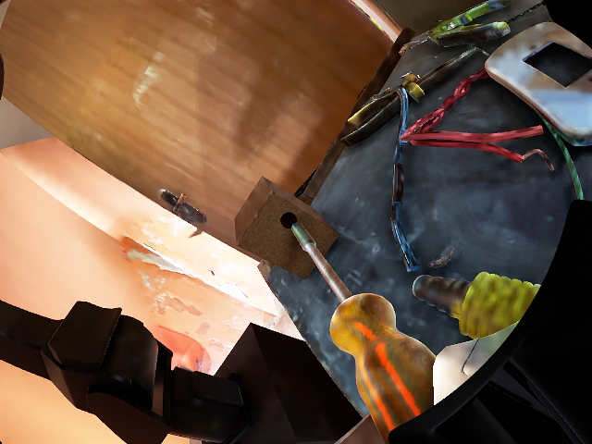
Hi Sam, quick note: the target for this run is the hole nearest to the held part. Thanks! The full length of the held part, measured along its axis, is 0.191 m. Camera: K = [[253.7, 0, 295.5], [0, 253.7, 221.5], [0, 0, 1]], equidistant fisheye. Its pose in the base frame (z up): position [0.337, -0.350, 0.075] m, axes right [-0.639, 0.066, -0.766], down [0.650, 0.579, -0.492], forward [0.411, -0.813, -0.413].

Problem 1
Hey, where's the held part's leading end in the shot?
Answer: (297, 227)
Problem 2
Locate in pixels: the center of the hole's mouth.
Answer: (288, 220)
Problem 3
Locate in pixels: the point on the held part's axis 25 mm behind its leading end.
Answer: (306, 241)
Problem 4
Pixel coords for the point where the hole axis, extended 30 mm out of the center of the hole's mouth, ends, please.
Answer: (300, 238)
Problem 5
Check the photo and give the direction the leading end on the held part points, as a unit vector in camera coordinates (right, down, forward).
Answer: [-0.23, -0.33, 0.92]
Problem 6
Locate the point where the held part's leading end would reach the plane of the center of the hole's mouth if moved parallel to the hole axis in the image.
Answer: (297, 227)
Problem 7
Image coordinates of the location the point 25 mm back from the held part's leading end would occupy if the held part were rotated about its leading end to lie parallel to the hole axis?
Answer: (307, 243)
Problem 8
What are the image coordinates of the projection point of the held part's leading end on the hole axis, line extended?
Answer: (289, 220)
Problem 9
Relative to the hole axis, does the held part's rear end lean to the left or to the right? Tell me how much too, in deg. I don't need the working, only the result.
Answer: 1° left
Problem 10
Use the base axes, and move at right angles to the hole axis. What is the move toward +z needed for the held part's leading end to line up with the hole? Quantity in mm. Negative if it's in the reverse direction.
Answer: 8
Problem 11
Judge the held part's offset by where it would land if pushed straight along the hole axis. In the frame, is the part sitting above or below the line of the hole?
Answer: Below
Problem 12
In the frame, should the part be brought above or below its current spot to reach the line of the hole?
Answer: Above
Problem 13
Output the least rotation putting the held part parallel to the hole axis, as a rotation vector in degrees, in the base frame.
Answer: [-2, -1, -1]
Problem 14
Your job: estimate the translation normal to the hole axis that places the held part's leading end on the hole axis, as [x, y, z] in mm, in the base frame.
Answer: [-1.0, -0.3, 8.4]
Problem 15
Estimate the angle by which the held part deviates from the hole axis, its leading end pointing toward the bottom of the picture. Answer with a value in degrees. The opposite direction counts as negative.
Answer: 2
